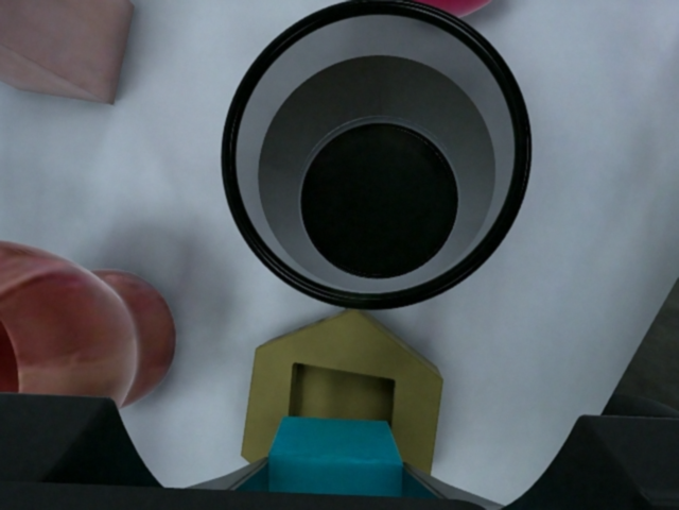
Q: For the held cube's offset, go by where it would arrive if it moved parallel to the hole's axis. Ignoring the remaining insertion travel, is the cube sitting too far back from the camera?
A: Yes.
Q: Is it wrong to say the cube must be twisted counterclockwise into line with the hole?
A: Yes
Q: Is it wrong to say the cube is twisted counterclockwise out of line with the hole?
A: No
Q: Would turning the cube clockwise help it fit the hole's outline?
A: Yes.
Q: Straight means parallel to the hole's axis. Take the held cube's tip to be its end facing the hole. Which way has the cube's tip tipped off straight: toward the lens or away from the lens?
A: Away from the lens, by 4°.
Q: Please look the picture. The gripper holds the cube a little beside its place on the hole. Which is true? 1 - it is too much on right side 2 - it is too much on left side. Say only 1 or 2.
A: 1
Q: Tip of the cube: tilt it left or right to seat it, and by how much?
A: Right by 8°
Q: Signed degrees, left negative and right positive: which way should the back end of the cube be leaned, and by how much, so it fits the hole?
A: -8°
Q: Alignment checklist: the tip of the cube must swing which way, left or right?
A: right
